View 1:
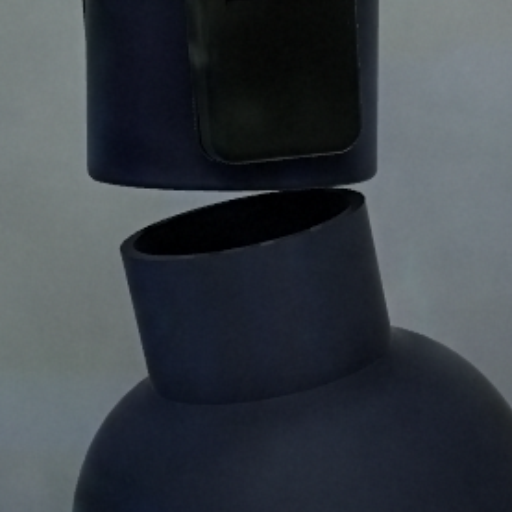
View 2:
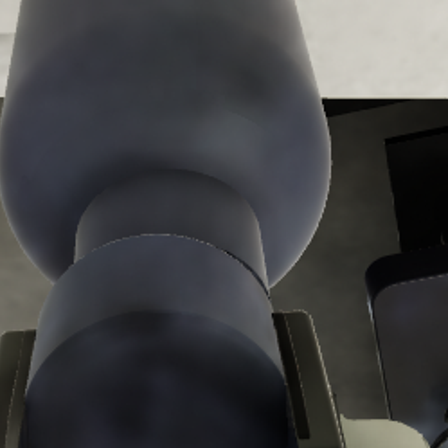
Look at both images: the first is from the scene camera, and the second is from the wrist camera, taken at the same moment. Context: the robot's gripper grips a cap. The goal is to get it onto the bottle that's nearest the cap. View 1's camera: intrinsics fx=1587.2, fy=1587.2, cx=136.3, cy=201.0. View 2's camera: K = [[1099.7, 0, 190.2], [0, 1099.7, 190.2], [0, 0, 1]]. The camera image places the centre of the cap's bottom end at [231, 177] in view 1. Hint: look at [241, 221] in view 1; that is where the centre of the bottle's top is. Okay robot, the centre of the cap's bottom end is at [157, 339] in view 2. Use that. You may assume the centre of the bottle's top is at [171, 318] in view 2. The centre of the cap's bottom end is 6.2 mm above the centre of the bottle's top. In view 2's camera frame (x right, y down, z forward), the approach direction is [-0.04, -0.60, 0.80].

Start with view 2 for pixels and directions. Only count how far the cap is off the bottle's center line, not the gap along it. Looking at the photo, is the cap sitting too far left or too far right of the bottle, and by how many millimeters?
Too far left, 2.8 mm
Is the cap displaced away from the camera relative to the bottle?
No
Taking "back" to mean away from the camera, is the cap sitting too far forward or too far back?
too far forward
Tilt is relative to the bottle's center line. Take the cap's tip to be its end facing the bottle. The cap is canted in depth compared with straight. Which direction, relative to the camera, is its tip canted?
Away from the camera
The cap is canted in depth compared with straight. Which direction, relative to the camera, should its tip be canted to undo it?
Toward the camera
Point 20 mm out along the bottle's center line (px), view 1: [212, 88]
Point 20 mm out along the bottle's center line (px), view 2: [175, 400]
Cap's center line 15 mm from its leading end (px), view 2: [157, 387]
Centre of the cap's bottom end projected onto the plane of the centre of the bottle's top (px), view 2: [156, 315]
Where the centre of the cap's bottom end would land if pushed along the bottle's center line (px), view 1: [240, 217]
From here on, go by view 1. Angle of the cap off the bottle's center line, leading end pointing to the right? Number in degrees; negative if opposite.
-12
